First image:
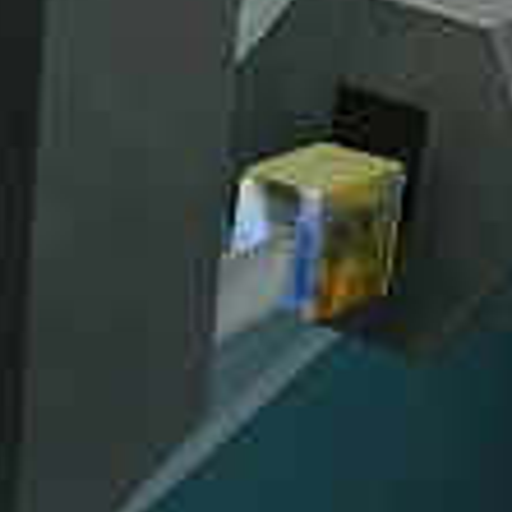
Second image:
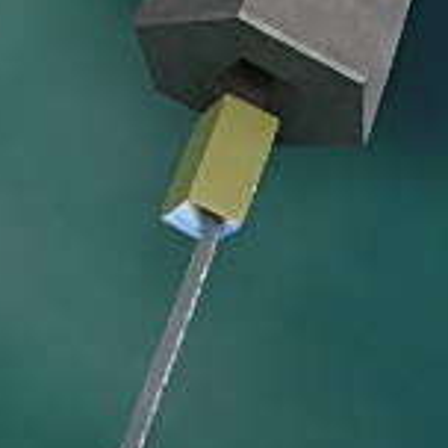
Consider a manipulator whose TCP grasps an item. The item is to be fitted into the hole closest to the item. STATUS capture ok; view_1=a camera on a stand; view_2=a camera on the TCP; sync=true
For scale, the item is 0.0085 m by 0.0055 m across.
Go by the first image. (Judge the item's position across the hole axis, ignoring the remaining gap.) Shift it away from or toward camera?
Toward
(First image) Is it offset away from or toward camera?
Away
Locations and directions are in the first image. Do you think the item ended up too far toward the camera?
No
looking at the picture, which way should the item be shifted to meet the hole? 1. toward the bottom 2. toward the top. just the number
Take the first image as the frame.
2
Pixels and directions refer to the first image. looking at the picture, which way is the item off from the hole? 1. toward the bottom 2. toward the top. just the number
1
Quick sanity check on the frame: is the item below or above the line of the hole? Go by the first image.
Below
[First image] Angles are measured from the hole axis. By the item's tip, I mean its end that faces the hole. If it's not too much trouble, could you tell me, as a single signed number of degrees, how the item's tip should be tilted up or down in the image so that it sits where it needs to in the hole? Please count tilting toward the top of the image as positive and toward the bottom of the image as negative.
+1.7°
